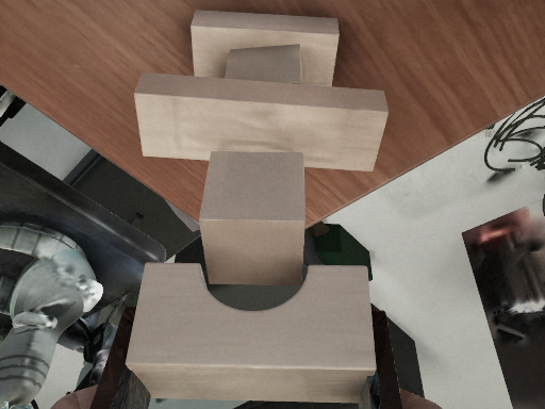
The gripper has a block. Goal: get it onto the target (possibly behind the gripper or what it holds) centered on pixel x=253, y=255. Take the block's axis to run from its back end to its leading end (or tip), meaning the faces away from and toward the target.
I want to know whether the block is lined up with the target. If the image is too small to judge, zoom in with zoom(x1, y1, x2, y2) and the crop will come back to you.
zoom(90, 69, 430, 409)
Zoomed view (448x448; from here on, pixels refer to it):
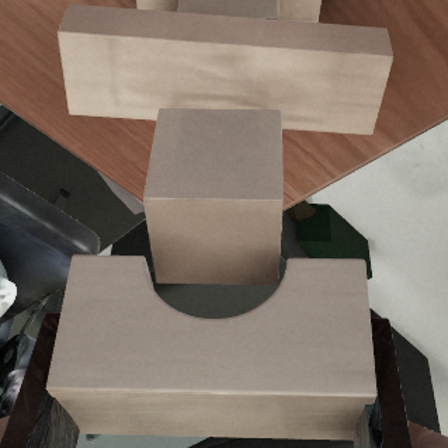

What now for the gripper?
Swing the block's back end 8.9° closer to the camera, pivoting on its leading end. Move the block 2 mm left and 8 mm closer to the camera. Then slide it straight on.

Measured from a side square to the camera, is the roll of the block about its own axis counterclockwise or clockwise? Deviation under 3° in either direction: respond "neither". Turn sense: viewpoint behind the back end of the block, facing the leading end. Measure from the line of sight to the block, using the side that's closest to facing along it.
counterclockwise

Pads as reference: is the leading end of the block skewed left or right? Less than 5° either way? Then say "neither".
neither

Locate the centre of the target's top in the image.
[215, 246]

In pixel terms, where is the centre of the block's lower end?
[220, 287]

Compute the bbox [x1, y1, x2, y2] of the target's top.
[140, 197, 284, 288]

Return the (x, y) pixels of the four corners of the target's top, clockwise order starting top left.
[140, 197], [284, 200], [279, 288], [154, 285]

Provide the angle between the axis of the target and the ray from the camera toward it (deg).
51.3°

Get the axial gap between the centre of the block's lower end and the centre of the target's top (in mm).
5 mm

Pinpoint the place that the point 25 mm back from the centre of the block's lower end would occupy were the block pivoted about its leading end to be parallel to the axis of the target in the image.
[214, 391]

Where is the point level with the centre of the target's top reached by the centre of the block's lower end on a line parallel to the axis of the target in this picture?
[221, 269]
